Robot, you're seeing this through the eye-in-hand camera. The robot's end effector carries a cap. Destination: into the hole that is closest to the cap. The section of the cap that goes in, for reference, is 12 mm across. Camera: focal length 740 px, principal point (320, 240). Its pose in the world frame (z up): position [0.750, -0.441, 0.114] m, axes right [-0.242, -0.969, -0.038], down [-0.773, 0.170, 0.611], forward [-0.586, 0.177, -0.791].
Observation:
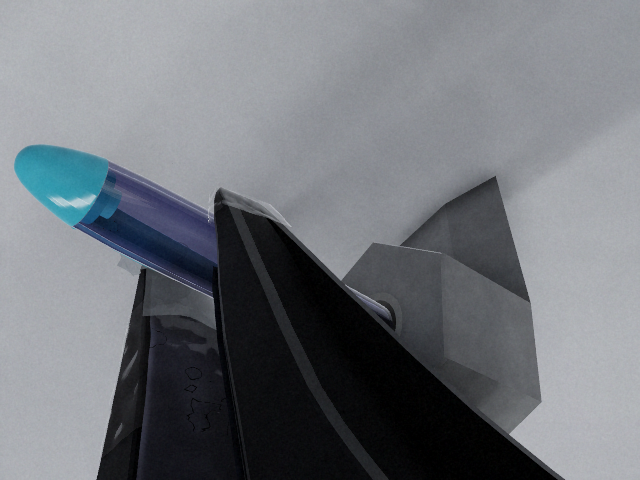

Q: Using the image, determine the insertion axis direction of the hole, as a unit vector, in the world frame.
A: [-0.80, -0.57, -0.21]
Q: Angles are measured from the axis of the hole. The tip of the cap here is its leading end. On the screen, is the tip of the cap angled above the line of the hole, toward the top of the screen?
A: No
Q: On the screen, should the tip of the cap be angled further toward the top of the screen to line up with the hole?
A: Yes
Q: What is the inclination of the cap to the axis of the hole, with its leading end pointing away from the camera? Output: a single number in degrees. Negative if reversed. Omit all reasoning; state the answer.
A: 0
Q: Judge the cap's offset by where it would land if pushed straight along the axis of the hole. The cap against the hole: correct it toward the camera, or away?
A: away
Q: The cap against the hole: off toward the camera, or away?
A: toward the camera
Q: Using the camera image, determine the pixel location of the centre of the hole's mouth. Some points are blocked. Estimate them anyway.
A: (371, 332)
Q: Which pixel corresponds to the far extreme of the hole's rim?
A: (352, 323)
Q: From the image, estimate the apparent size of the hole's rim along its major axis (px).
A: 68 px
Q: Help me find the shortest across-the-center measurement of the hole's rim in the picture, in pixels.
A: 43 px
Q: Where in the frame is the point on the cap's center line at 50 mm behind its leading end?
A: (127, 212)
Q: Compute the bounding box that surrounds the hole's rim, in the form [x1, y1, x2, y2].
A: [348, 300, 395, 365]
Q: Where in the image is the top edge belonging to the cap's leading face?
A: (382, 305)
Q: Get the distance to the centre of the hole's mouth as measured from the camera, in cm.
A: 14.0 cm
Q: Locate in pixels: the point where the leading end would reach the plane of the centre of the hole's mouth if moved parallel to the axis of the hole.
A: (381, 341)
